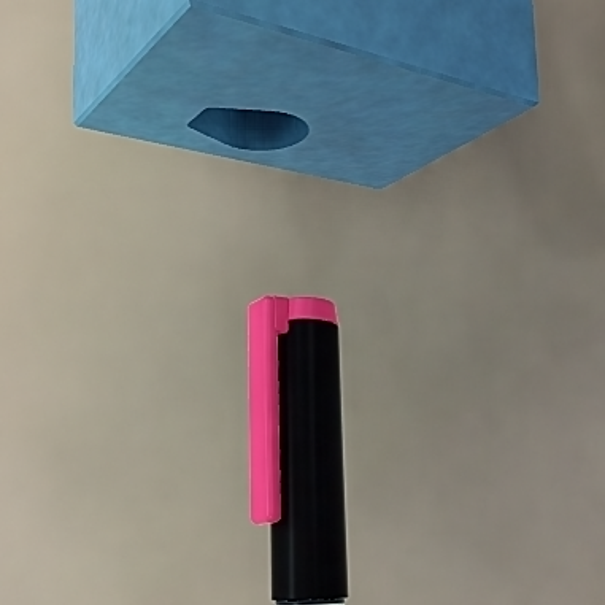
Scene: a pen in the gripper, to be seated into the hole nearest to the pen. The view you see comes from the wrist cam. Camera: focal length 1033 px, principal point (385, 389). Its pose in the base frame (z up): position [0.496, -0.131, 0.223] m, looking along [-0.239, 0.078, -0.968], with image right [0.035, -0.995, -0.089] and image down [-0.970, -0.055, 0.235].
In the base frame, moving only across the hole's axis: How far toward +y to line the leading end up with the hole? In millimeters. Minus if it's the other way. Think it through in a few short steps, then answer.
Move to the right ≈ -6.0 mm, along [0.03, -0.98, -0.20]
Move further from the camera ≈ -0.4 mm, along [-0.40, 0.17, -0.90]
y: -6.0 × -0.98 + -0.4 × 0.17 = 5.8 mm
So: 5.8

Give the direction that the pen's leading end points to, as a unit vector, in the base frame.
[0.91, 0.10, -0.40]

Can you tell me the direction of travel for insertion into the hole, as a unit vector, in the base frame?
[0.92, 0.11, -0.38]

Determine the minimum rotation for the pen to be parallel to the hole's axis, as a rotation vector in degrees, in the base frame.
[0, -1, 0]

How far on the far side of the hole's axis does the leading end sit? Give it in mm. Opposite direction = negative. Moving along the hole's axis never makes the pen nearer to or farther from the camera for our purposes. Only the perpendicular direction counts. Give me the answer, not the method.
0.4

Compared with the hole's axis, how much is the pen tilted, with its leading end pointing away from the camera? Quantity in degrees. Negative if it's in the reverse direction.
1

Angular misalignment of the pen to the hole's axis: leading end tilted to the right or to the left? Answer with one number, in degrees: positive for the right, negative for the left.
0

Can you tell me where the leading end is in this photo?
(294, 303)

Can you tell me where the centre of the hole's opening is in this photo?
(250, 129)

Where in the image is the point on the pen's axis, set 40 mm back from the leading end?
(299, 568)

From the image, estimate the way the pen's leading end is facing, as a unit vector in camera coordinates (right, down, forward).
[-0.04, -0.98, 0.18]

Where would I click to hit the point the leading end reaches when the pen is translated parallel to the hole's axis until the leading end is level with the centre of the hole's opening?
(289, 130)
